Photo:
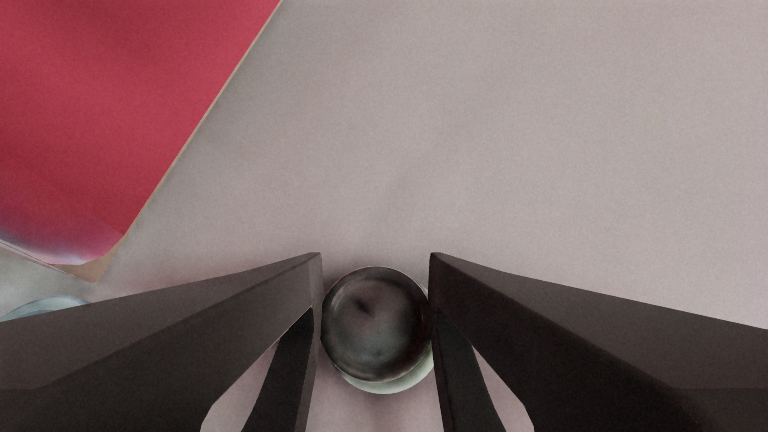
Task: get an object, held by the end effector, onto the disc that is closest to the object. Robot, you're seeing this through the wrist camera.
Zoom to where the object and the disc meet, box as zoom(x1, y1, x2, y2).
zoom(240, 182, 490, 432)
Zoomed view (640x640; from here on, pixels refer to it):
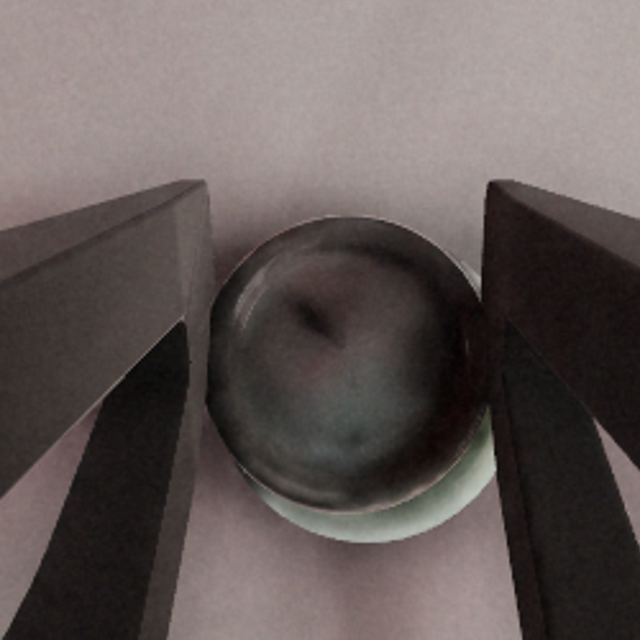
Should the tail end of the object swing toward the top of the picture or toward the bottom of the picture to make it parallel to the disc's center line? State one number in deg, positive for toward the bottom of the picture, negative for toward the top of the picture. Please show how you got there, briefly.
Leading end at (347, 359)
10 mm back along its center line: (346, 331)
If it were straight, that would be at (347, 335)
The difference has a component of 4.5 px toward the top of the picture
At about 11.86 px/mm, that's 4.5 / 11.86 = 0.4 mm
Its tail end leans asin(0.4 / 10) = 2° that way, so its leading end points toward the bottom of the picture
Final answer: 2
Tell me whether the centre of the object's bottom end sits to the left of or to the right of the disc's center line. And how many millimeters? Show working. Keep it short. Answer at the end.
Leading end at (347, 359), disc at (367, 372)
Gap along the axis ≈ 3.7 mm
Pushed straight on, it lands at (348, 367)
Its miss has a component of 19.5 px to the left
Scale that way ≈ 10.39 px/mm
Offset = 19.5 / 10.39 = 1.9 mm
Final answer: left, 1.9 mm
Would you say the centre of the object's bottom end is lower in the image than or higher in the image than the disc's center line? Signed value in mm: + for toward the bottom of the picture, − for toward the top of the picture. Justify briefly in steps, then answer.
Leading end at (347, 359), disc at (367, 372)
Gap along the axis ≈ 3.7 mm
Pushed straight on, it lands at (348, 367)
Its miss has a component of 5.2 px toward the top of the picture
Scale that way ≈ 10.58 px/mm
Offset = 5.2 / 10.58 = 0.5 mm
Final answer: -0.5
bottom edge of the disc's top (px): (367, 539)
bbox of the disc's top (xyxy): [215, 226, 520, 538]
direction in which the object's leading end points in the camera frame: [0.00, 0.47, 0.88]
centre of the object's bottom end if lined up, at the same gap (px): (368, 364)
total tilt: 2°
